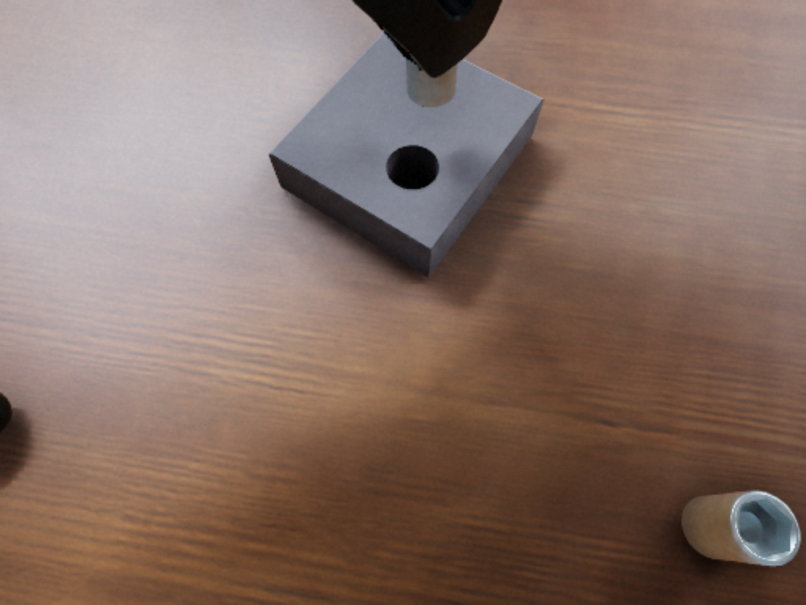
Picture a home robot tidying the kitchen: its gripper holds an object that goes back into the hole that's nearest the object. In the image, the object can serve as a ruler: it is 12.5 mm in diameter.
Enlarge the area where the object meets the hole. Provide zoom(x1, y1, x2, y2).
zoom(330, 40, 510, 220)
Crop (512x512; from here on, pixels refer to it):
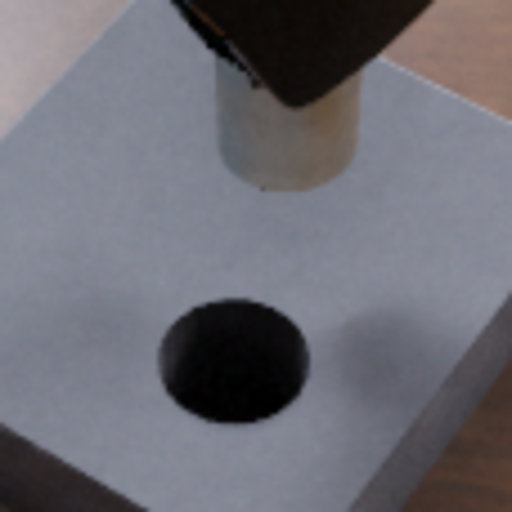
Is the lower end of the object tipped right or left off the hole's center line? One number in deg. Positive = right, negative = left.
1.6
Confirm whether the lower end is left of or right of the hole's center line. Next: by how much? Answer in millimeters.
4.2 mm right
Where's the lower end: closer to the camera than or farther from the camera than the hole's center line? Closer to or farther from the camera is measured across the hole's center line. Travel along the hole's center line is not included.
farther
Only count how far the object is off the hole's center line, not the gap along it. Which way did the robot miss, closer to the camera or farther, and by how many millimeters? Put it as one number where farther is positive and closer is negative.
+11.3 mm
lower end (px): (287,146)
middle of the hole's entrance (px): (233,360)
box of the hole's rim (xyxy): [158, 299, 309, 424]
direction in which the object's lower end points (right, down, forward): [0.03, 0.44, 0.90]
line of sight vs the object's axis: 48.0 degrees
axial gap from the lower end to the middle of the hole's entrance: 16.4 mm
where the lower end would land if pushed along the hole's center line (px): (279,268)
